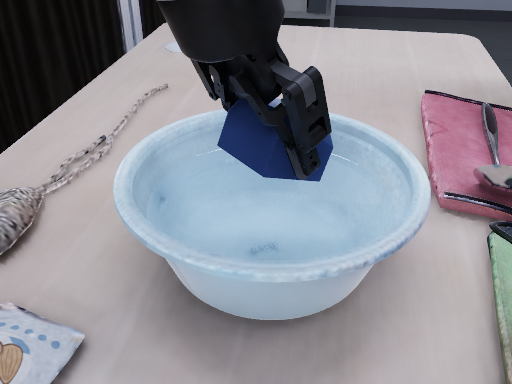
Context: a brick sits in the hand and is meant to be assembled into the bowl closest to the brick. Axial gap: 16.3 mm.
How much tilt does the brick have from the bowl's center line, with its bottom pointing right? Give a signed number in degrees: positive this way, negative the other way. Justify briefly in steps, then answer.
Bottom at (268, 163)
30 mm back along its center line: (280, 130)
If it were straight, that would be at (269, 131)
The difference has a component of 11.6 px right
At about 1.23 px/mm, that's 11.6 / 1.23 = 9.4 mm
Its top leans asin(9.4 / 30) = 18° that way, so its bottom points left
Final answer: -18

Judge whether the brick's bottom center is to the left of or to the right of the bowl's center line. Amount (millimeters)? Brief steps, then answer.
Bottom at (268, 163), bowl at (270, 181)
Gap along the axis ≈ 16.3 mm
Pushed straight in, it lands at (268, 180)
Its miss has a component of 2.8 px left
Scale that way ≈ 1.17 px/mm
Offset = 2.8 / 1.17 = 2.4 mm
Final answer: Left, 2.4 mm

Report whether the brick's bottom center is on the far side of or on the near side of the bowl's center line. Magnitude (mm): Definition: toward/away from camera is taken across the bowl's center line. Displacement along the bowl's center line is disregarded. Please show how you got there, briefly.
Bottom at (268, 163), bowl at (270, 181)
Gap along the axis ≈ 16.3 mm
Pushed straight in, it lands at (268, 180)
Its miss has a component of 0.8 px to the far side
Scale that way ≈ 0.62 px/mm
Offset = 0.8 / 0.62 = 1.3 mm
Final answer: Far side, 1.3 mm

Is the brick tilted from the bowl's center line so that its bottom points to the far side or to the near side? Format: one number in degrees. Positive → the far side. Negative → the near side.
-15

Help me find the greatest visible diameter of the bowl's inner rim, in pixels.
274 px

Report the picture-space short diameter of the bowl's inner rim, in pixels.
150 px

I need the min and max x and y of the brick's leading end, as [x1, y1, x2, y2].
[216, 145, 320, 182]

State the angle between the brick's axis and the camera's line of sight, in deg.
75 degrees

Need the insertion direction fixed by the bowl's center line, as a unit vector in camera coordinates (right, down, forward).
[0.00, 0.83, 0.55]

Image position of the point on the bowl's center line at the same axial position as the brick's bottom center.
(271, 164)
